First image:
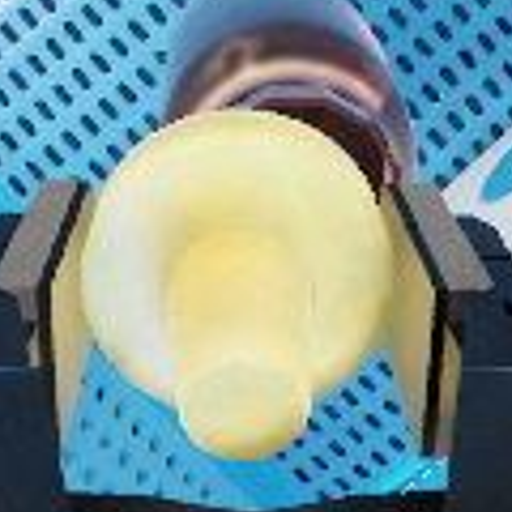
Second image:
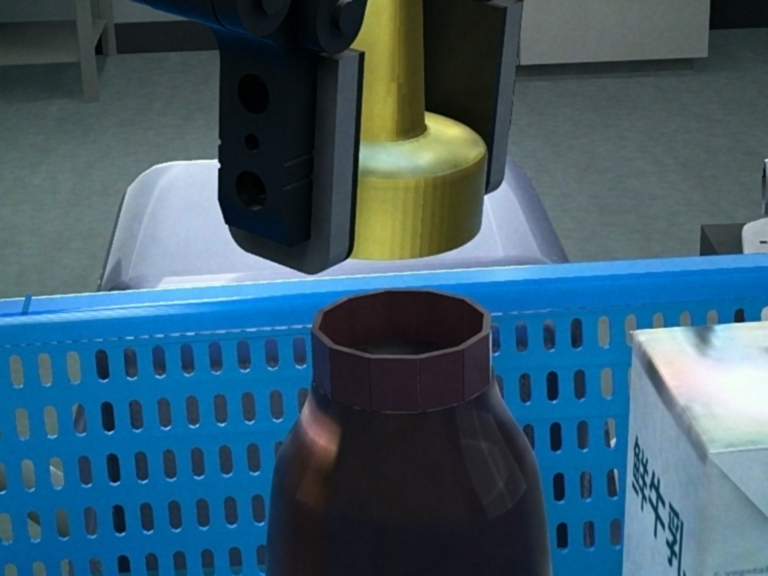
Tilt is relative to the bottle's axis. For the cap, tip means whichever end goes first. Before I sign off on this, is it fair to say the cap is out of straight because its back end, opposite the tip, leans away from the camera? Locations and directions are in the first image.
Yes
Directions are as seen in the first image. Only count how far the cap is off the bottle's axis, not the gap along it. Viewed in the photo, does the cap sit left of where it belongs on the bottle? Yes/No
Yes
